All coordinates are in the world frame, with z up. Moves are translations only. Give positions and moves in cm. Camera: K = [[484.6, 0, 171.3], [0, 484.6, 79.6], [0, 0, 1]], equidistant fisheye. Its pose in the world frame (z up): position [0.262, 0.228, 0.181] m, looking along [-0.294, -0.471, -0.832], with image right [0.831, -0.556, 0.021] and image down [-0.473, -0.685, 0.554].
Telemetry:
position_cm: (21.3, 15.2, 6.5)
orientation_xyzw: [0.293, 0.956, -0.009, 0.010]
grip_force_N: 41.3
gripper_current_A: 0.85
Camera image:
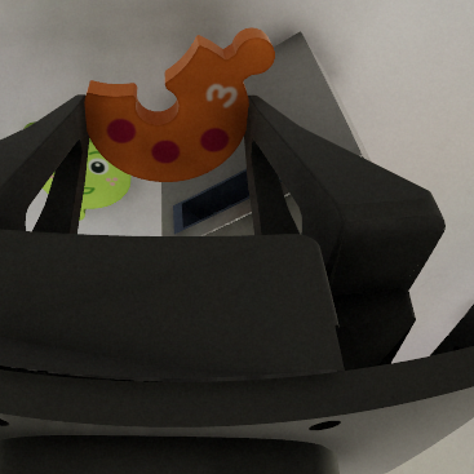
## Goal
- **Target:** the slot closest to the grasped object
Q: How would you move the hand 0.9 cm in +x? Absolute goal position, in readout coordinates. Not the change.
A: (22.2, 15.2, 6.5)
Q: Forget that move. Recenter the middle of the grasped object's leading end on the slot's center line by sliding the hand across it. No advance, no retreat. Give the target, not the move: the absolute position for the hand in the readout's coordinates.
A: (21.3, 15.2, 6.5)
